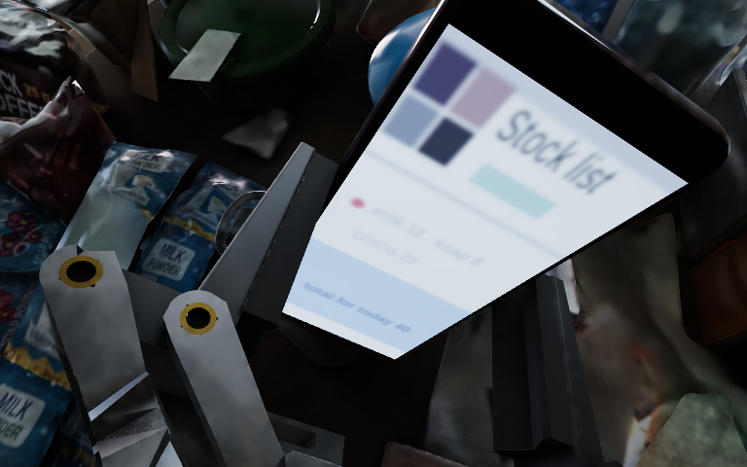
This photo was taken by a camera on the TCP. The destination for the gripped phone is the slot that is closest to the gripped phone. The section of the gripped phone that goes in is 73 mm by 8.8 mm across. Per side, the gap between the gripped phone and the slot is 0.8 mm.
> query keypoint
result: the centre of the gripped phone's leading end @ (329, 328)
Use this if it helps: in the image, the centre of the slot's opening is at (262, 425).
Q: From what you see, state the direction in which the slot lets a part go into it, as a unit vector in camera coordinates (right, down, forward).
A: [-0.55, 0.57, 0.61]

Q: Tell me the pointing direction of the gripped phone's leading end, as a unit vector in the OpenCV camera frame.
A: [-0.45, 0.52, 0.73]

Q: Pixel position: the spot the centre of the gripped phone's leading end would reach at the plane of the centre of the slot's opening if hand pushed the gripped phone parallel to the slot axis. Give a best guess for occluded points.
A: (248, 399)

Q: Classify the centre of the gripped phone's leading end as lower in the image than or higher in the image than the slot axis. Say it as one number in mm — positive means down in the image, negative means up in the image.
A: -13.2

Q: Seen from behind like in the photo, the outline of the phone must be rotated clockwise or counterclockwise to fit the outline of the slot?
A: counterclockwise

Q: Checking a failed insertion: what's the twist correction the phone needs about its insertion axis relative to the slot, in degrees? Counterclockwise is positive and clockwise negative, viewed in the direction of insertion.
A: 3.3°

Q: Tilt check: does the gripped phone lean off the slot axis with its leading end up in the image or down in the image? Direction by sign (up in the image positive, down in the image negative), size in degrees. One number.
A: +7.0

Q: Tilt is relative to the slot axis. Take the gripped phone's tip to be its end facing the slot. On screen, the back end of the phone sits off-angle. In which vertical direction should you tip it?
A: Up

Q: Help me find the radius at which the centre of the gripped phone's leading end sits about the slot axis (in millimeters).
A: 17.4 mm
